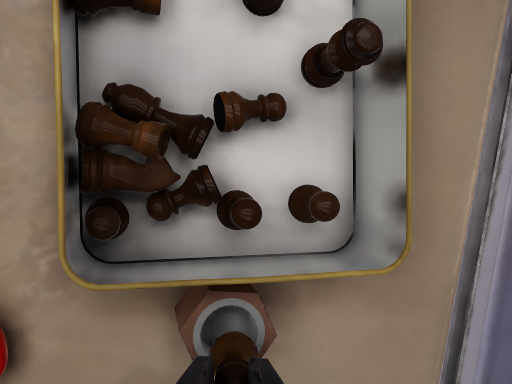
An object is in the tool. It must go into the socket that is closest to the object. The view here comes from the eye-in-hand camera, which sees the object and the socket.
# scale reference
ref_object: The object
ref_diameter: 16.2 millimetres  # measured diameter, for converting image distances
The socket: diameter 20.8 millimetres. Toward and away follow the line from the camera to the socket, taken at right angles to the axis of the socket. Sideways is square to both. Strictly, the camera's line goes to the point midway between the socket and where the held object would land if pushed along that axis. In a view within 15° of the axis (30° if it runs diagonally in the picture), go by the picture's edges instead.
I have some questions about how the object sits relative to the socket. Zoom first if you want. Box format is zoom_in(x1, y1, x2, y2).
zoom_in(160, 244, 300, 384)
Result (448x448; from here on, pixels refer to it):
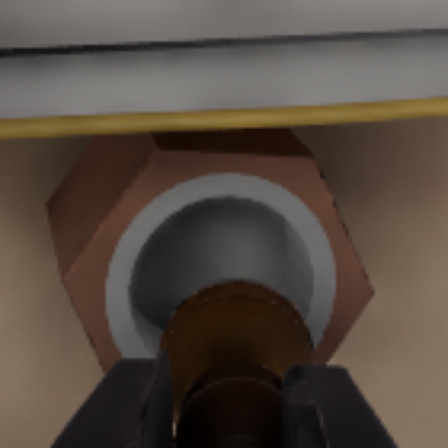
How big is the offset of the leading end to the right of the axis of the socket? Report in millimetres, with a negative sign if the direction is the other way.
-1.6
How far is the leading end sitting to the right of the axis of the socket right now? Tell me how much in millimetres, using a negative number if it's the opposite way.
-1.6
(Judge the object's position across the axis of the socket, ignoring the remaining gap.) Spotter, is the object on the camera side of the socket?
No
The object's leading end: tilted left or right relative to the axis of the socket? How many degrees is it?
9° right
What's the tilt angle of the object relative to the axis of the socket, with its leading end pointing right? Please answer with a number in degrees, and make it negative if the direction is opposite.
9
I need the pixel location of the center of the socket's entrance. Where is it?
[222, 289]
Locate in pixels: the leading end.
[236, 348]
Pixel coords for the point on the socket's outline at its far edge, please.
[262, 369]
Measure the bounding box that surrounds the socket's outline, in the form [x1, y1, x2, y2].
[129, 196, 313, 381]
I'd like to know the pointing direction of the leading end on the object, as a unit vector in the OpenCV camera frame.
[-0.05, -0.04, 1.00]
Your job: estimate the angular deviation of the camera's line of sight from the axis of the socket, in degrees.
20
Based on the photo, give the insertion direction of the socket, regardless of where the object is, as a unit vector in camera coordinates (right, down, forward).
[-0.22, -0.03, 0.98]
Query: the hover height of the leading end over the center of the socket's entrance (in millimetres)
9.2
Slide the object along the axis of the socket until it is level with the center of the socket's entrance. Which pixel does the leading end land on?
[221, 319]
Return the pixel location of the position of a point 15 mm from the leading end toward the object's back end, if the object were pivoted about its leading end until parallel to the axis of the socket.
[263, 402]
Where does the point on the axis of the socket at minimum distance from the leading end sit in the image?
[236, 316]
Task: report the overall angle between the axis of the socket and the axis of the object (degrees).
9
